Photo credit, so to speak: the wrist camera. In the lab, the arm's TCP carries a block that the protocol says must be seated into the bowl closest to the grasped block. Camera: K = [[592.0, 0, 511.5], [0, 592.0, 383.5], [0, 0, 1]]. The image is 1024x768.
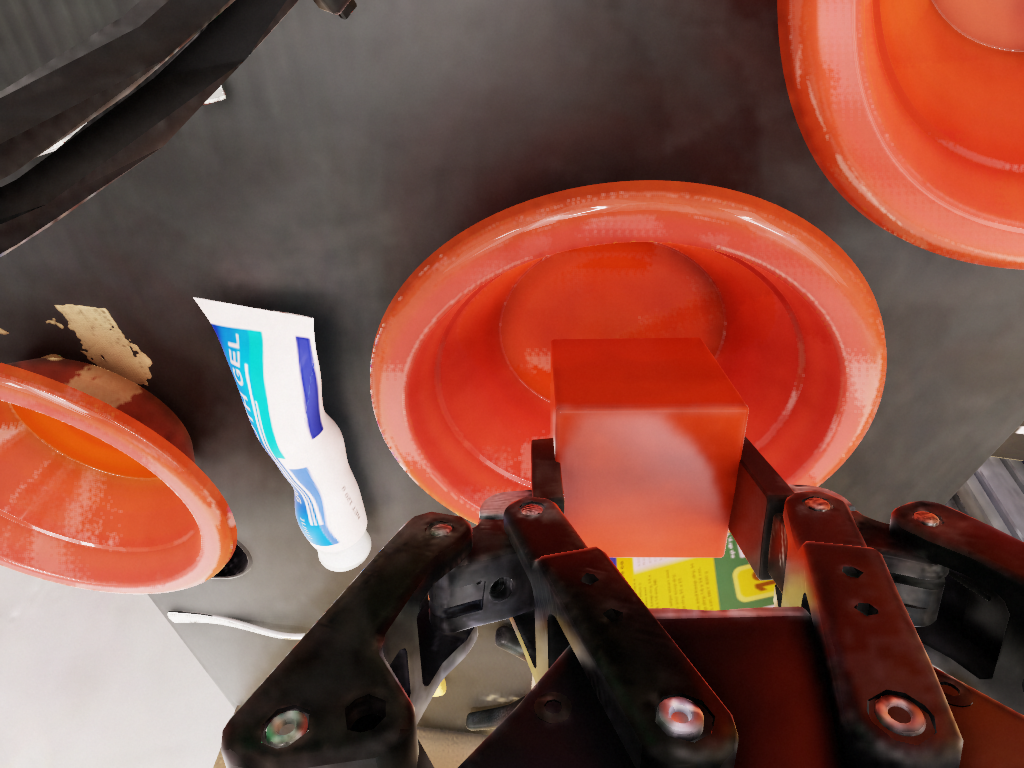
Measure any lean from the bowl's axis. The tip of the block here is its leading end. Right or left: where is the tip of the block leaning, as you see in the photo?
left
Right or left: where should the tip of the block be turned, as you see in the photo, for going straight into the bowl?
right
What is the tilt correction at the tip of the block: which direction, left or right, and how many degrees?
Right, 5°
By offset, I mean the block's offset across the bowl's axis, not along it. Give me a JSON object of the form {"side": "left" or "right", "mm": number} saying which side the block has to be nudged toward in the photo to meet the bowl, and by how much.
{"side": "left", "mm": 3}
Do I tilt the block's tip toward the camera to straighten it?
Yes.
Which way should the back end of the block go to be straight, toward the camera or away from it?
Away from the camera, by 16°.
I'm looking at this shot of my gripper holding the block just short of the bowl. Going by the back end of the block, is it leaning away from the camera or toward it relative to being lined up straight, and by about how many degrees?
Toward the camera, 16°
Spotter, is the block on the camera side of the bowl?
Yes
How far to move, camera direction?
19 mm away from the camera.
